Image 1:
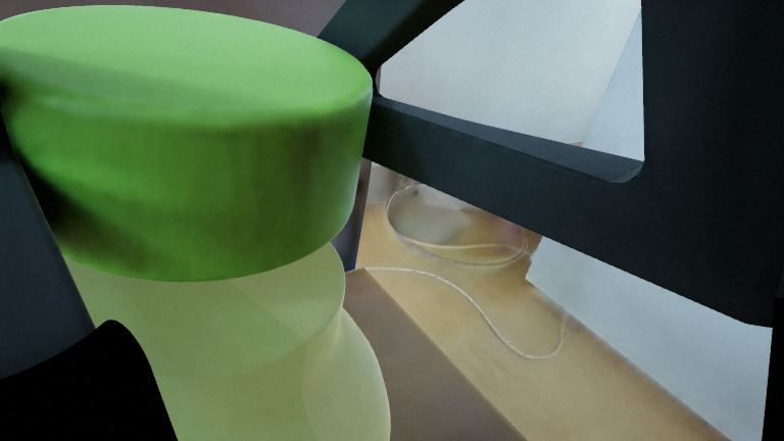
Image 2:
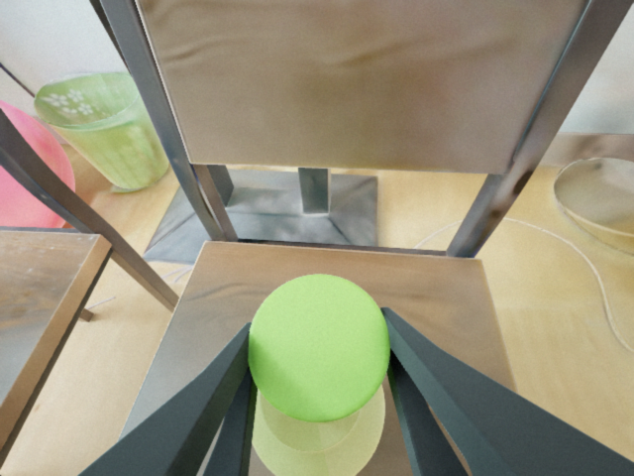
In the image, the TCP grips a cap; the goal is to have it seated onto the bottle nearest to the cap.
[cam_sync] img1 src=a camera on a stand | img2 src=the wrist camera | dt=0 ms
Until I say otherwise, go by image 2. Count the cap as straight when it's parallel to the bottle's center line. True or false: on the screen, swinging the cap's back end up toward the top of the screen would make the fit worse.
False

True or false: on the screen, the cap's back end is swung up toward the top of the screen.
False

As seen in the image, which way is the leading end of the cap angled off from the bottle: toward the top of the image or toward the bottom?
top

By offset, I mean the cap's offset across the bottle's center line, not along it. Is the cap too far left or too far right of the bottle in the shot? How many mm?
Right, 4.5 mm

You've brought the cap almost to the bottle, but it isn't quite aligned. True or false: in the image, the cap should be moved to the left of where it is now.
True

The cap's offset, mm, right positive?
4.5 mm

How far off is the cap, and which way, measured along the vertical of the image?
11.4 mm toward the top
